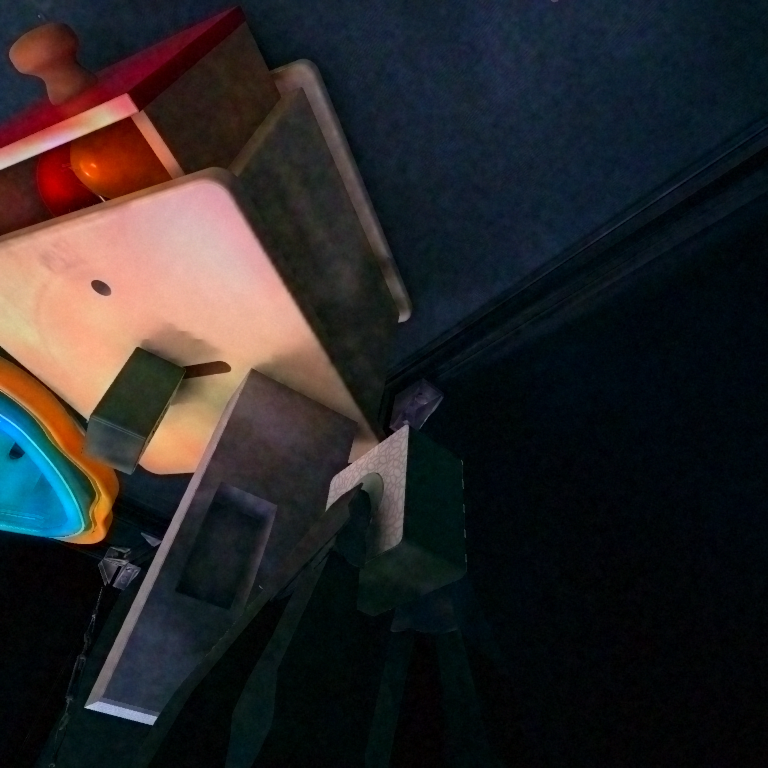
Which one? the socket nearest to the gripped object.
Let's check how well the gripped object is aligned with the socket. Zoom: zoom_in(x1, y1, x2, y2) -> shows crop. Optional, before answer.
zoom_in(70, 330, 500, 760)
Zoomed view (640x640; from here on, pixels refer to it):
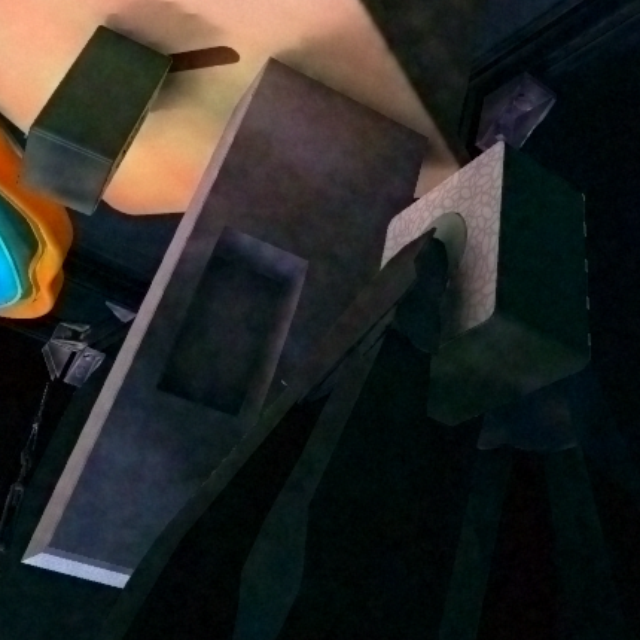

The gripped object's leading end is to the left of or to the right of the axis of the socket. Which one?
Right

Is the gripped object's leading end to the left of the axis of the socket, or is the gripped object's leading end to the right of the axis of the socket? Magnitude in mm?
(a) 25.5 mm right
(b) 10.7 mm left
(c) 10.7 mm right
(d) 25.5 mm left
a

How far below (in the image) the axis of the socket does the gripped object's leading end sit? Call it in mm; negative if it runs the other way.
5.5

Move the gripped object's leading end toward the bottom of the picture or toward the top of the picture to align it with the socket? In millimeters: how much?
Up, 5.5 mm

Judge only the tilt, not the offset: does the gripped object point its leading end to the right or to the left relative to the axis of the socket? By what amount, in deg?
Left, 8 degrees

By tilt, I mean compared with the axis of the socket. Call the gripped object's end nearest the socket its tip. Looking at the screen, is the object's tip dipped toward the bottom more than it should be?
Yes

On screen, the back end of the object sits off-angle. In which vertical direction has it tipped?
Up

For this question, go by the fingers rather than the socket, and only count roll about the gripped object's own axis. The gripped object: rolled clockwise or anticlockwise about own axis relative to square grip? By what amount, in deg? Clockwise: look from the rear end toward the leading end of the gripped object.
Anticlockwise, 1 degree
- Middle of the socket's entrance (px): (239, 319)
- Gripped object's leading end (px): (416, 318)
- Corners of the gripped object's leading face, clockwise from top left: (388, 220), (464, 262), (448, 429), (357, 389)
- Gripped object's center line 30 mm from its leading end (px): (517, 260)
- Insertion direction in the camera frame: [-0.53, 0.49, 0.69]
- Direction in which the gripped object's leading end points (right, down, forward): [-0.64, 0.53, 0.56]
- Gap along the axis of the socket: 36.7 mm
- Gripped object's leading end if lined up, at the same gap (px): (301, 267)
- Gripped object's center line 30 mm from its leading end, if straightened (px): (499, 271)
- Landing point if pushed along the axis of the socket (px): (341, 361)
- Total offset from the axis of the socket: 26.1 mm
